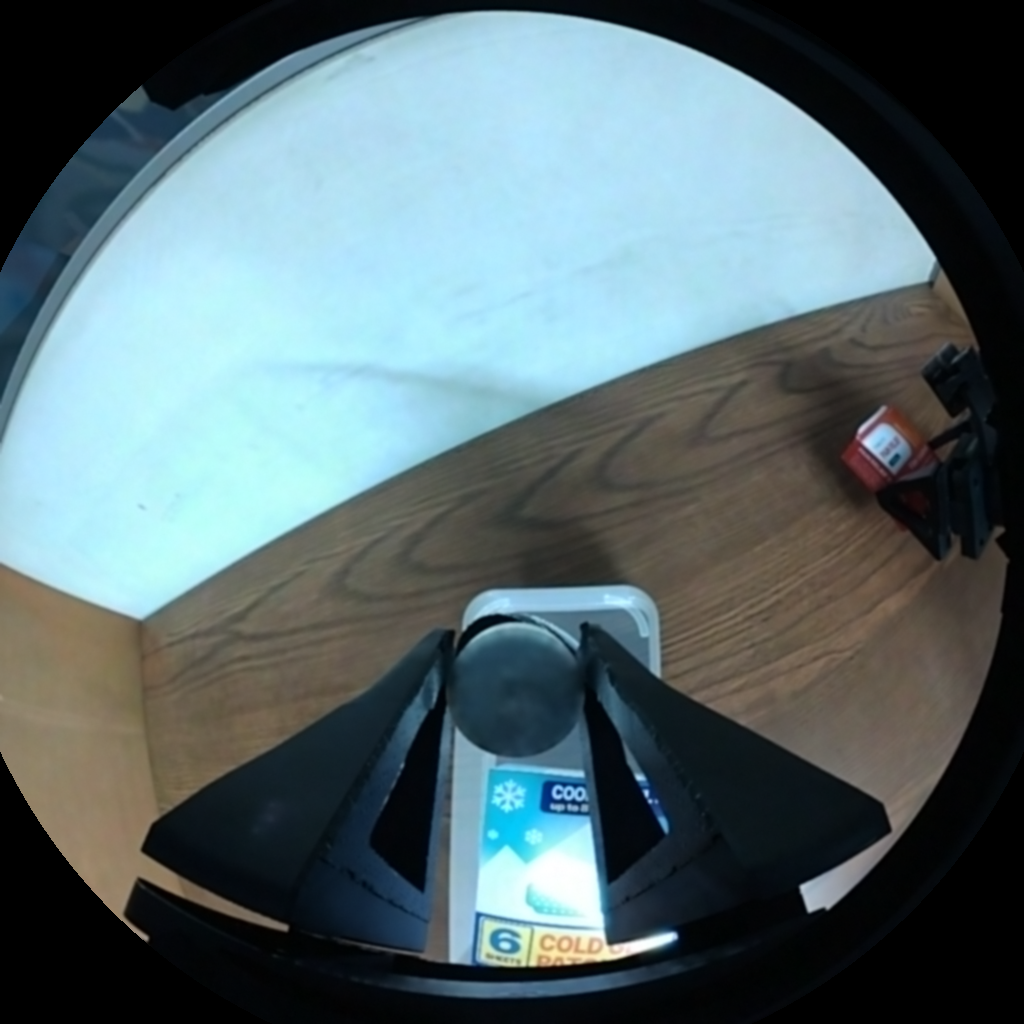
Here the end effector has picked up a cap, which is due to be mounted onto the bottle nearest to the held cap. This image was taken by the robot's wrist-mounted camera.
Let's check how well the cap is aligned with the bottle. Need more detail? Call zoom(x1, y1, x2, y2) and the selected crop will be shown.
zoom(430, 560, 720, 850)
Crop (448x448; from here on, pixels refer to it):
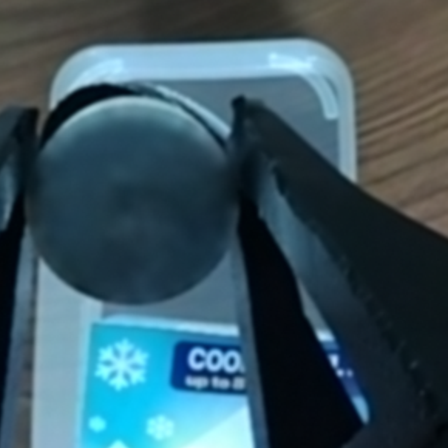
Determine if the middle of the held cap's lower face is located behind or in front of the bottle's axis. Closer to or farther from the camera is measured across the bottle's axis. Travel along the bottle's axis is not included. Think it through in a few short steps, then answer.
Leading end at (132, 189), bottle at (100, 148)
Gap along the axis ≈ 9.0 mm
Pushed straight on, it lands at (145, 189)
Its miss has a component of 49.9 px toward the viewer
Scale that way ≈ 5.46 px/mm
Offset = 49.9 / 5.46 = 9.1 mm
Answer: in front
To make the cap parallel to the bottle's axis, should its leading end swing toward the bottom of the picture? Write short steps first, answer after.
Leading end at (132, 189)
10 mm back along its center line: (132, 202)
If it were straight, that would be at (114, 189)
The difference has a component of 11.3 px toward the bottom of the picture
At about 6.71 px/mm, that's 11.3 / 6.71 = 1.7 mm
Its back end leans asin(1.7 / 10) = 10° that way, so its leading end points toward the top of the picture
Answer: yes
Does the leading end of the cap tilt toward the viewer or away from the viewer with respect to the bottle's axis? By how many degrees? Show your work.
Leading end at (132, 189)
10 mm back along its center line: (132, 202)
If it were straight, that would be at (114, 189)
The difference has a component of 17.8 px toward the viewer
At about 6.7 px/mm, that's 17.8 / 6.7 = 2.7 mm
Its back end leans asin(2.7 / 10) = 16° that way, so its leading end points away from the viewer
Answer: 16° away
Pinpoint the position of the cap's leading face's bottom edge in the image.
(121, 275)
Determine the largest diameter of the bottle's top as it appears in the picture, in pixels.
136
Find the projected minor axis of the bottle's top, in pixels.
132
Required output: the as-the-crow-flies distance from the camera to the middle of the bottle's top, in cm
11.1 cm
